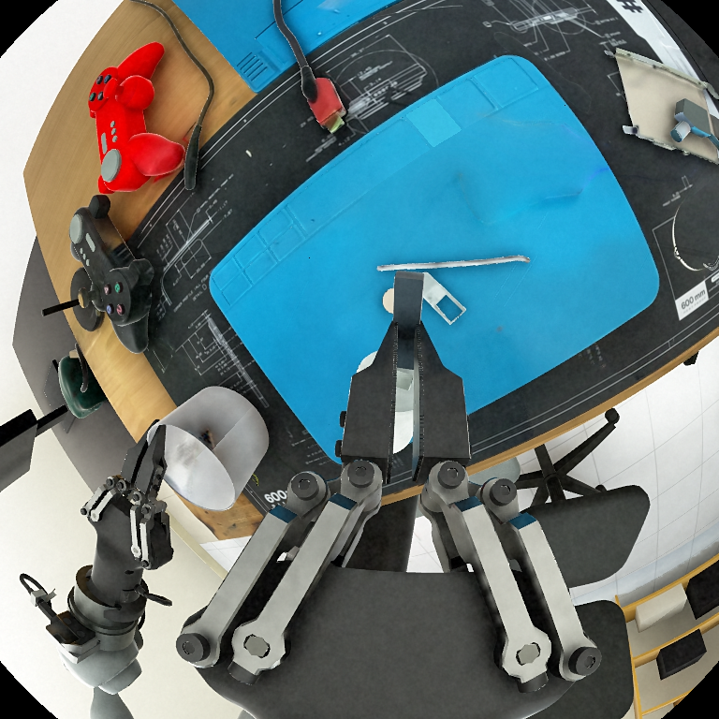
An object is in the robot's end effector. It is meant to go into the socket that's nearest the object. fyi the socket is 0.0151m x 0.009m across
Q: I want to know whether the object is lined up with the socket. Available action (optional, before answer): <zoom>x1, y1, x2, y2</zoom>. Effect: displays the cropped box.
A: <zoom>340, 310, 470, 440</zoom>
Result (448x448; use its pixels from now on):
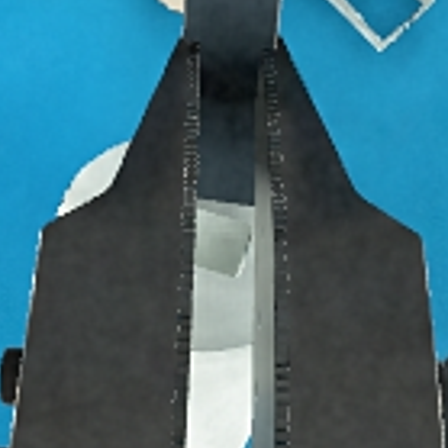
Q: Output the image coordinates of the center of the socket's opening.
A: (191, 235)
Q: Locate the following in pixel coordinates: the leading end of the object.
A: (219, 190)
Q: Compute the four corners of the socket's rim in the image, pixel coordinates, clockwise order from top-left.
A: (145, 193), (254, 225), (239, 279), (127, 245)
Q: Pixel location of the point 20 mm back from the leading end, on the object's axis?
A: (226, 84)
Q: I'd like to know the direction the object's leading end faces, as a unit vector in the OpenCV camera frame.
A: [0.06, 0.61, 0.79]
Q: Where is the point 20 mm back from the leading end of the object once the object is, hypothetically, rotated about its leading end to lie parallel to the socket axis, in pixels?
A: (248, 82)
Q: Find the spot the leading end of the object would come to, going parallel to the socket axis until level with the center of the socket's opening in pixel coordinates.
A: (211, 218)
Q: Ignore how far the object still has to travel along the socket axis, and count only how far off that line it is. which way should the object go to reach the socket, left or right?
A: left
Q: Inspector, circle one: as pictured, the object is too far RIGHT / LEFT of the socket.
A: Right
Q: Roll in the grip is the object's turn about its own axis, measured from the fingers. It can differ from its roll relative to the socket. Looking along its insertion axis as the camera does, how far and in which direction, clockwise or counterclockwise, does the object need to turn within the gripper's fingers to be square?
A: It needs to turn 8° counterclockwise in the fingers.
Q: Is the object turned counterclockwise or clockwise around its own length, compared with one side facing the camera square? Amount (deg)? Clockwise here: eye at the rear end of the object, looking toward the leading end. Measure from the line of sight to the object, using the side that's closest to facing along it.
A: clockwise, 6°
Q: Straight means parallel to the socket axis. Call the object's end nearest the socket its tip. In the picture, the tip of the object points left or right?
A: right
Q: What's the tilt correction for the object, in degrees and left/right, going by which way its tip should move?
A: 7° left
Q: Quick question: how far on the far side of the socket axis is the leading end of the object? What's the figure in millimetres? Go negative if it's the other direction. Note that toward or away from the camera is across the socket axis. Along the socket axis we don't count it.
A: 4
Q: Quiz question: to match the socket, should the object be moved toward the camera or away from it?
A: Toward it
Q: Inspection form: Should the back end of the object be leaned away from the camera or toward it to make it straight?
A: The back end should be leaned 3° away from the camera.
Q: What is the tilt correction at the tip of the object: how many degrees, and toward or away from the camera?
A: 3° toward the camera
